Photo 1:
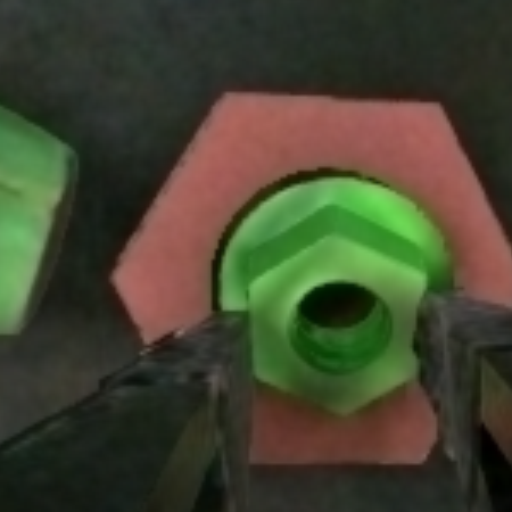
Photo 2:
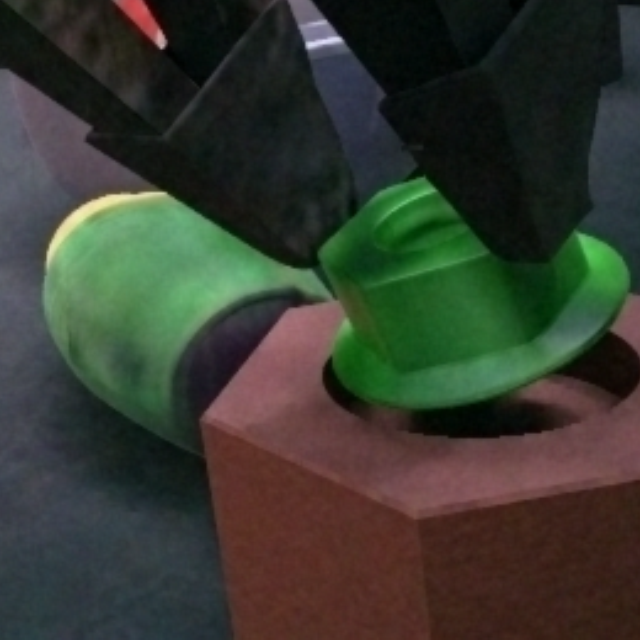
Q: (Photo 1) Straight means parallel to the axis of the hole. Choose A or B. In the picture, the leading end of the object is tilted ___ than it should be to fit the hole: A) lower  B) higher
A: B

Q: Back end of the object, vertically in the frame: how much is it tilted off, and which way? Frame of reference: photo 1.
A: 16°, down

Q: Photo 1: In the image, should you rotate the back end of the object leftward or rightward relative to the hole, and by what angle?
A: Rightward, 7°

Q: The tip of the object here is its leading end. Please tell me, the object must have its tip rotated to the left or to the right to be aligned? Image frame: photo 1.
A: To the left.

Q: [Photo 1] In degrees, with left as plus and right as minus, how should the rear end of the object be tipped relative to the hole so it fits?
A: -7°
